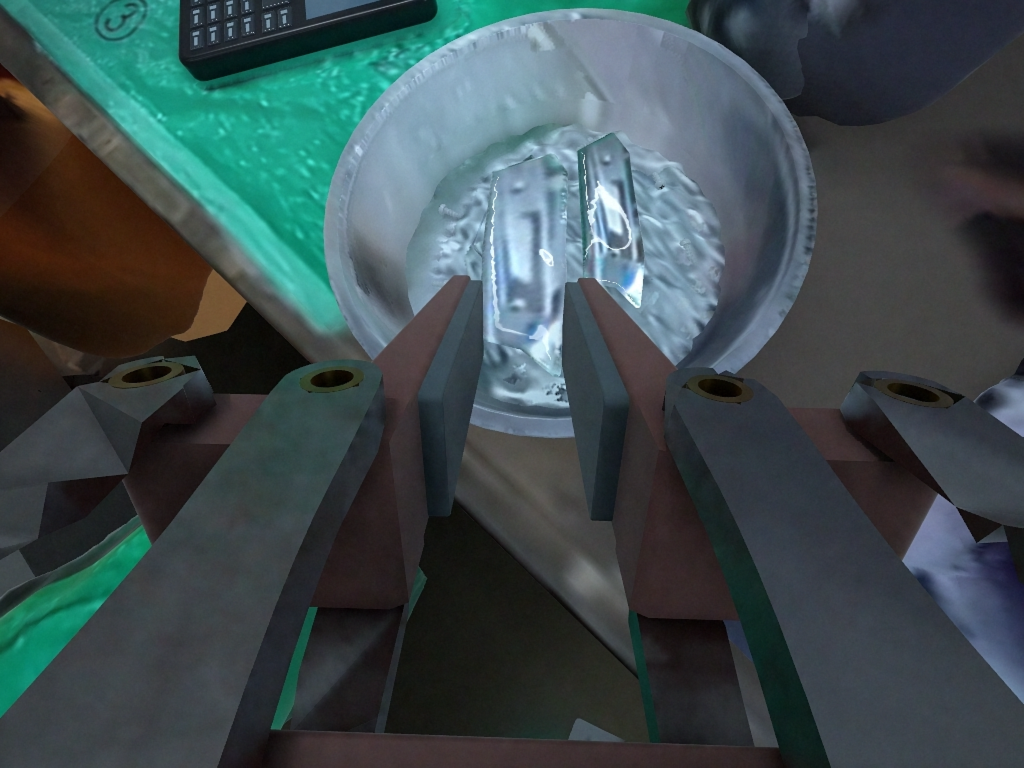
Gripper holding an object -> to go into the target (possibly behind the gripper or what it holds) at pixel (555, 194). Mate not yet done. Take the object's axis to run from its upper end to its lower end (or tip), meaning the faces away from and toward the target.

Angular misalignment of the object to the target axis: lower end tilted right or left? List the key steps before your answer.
Lower end at [524, 256]
10 mm back along its center line: [526, 236]
If it were straight, that would be at [521, 234]
The difference has a component of 4.6 px right
At about 4.14 px/mm, that's 4.6 / 4.14 = 1.1 mm
Its upper end leans asin(1.1 / 10) = 6° that way, so its lower end points left
Answer: Left
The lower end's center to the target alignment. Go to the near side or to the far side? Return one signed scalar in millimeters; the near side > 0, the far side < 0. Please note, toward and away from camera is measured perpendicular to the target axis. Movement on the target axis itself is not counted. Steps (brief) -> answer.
Lower end at [524, 256], target at [555, 194]
Gap along the axis ≈ 10.9 mm
Pushed straight in, it lands at [527, 276]
Its miss has a component of 79.2 px to the near side
Scale that way ≈ 3.0 px/mm
Offset = 79.2 / 3.0 = 26.4 mm
Answer: -26.4
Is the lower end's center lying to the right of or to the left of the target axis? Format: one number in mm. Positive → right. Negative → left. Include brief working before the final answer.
Lower end at [524, 256], target at [555, 194]
Gap along the axis ≈ 10.9 mm
Pushed straight in, it lands at [527, 276]
Its miss has a component of 34.1 px left
Scale that way ≈ 3.43 px/mm
Offset = 34.1 / 3.43 = 9.9 mm
Answer: -9.9
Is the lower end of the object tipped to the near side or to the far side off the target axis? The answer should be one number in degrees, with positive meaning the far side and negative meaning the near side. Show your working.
Lower end at [524, 256]
10 mm back along its center line: [526, 236]
If it were straight, that would be at [521, 234]
The difference has a component of 1.8 px to the near side
At about 3.63 px/mm, that's 1.8 / 3.63 = 0.5 mm
Its upper end leans asin(0.5 / 10) = 3° that way, so its lower end points to the far side
Answer: 3
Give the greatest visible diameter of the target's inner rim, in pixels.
462
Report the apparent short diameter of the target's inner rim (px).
395
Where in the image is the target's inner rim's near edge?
[575, 420]
